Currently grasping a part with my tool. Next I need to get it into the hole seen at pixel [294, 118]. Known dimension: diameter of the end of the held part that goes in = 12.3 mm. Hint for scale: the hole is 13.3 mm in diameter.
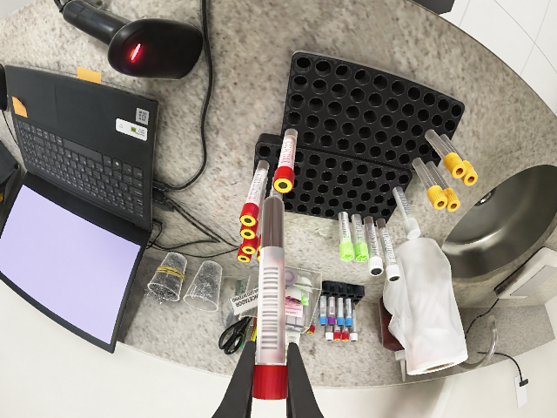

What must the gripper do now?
Swing the part's back end 7° left and 10° toward the camera, pivoting on its leading end. Shift the part 5.0 mm right and 5.1 mm toward the camera. Then guide it straight in.

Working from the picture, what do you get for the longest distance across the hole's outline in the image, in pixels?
14

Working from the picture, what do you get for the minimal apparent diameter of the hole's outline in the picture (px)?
12

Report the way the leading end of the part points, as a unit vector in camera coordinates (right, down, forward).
[0.01, -0.81, 0.59]

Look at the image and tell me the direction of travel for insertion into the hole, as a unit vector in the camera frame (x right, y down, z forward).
[0.11, -0.68, 0.72]

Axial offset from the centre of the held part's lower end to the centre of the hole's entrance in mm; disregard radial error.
Can't tell exactly at this size: roughly 107 to 131 mm. A closer look would help.

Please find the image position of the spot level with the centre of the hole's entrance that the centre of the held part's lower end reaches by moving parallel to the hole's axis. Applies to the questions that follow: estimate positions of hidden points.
[288, 122]
